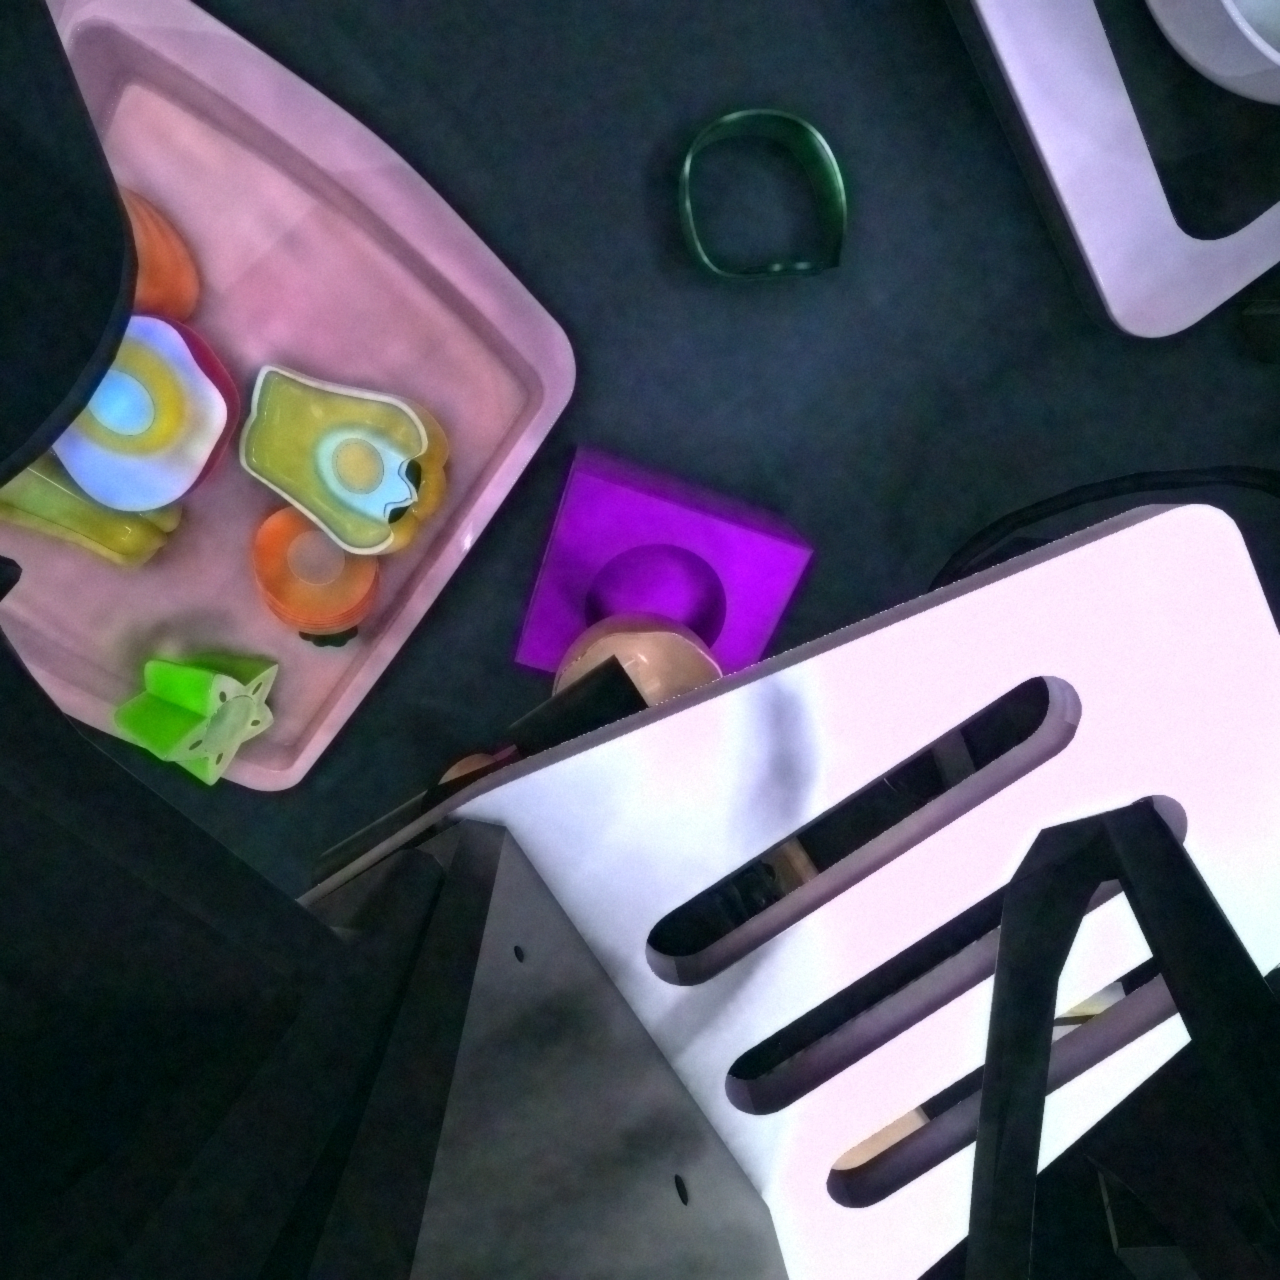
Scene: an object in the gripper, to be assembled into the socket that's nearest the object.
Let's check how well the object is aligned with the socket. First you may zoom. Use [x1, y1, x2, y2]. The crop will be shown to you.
[430, 390, 810, 770]
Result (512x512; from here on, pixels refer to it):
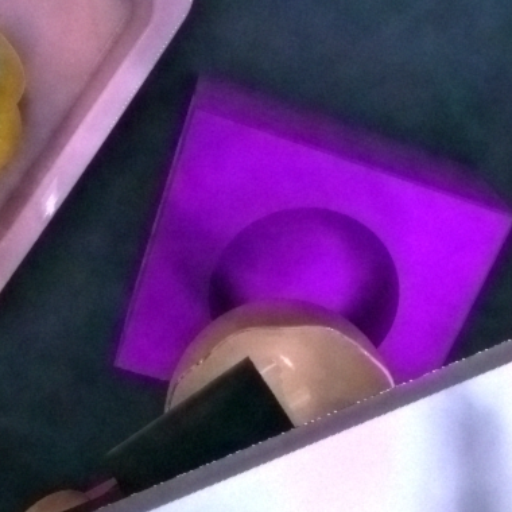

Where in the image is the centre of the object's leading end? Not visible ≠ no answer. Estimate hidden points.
(272, 354)

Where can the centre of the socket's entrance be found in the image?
(304, 299)

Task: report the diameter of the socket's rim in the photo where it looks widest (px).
192 px

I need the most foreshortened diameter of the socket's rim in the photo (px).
173 px

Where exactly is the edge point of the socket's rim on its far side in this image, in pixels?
(314, 381)

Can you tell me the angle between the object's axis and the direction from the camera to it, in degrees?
30°

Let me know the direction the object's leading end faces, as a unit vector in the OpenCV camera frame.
[-0.08, -0.47, 0.88]

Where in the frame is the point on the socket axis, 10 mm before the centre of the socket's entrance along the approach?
(307, 317)

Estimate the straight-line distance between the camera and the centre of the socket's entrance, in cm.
19.6 cm

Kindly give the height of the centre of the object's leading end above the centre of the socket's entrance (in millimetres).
16.5 mm

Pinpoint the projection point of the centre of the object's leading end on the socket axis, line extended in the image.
(309, 330)

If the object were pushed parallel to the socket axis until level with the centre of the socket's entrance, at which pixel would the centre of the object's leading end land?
(270, 321)

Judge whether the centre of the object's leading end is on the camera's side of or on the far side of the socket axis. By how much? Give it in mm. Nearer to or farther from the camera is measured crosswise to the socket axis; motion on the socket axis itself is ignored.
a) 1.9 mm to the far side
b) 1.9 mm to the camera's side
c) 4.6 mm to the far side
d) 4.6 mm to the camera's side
c

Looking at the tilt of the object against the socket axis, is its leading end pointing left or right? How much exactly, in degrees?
Left, 2°

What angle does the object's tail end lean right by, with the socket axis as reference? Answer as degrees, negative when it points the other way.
2
